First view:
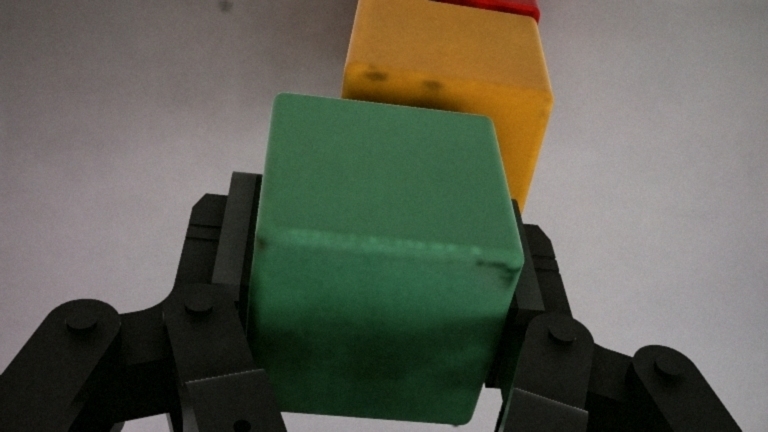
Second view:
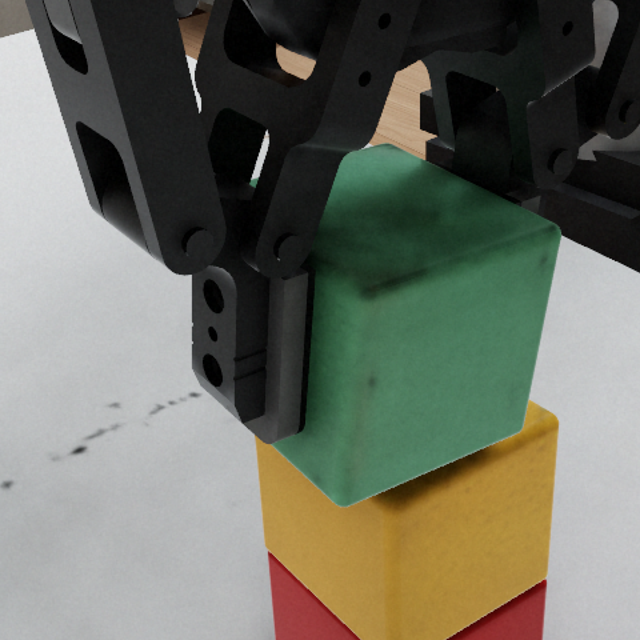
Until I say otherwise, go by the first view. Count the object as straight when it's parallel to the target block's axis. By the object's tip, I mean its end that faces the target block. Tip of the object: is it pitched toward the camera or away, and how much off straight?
Toward, 4°

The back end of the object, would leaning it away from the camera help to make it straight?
No

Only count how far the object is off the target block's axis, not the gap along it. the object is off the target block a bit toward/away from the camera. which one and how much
away, 1.2 mm

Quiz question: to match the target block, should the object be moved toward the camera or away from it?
Toward it

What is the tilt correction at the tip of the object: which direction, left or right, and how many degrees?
Right, 5°

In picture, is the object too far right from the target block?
No

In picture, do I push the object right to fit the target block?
Yes
